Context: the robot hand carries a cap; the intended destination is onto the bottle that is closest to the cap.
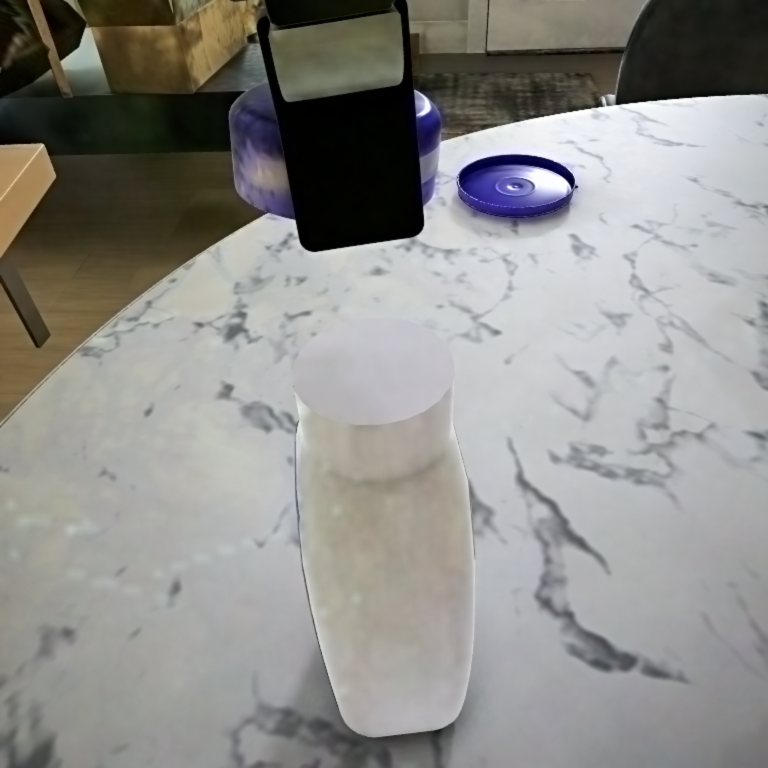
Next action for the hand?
Swing the cap's back end 6° left and 4° to the near side, pivoting on its bottom. Shift the cap 0.0039 m right and 0.0147 m to the near side. Then guide it straight on.
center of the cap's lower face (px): [335, 183]
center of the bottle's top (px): [372, 366]
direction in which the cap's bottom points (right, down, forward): [-0.05, 0.79, 0.62]
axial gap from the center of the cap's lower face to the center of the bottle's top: 0.0364 m
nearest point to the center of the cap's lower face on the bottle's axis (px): [359, 217]
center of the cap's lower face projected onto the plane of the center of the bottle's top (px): [351, 327]
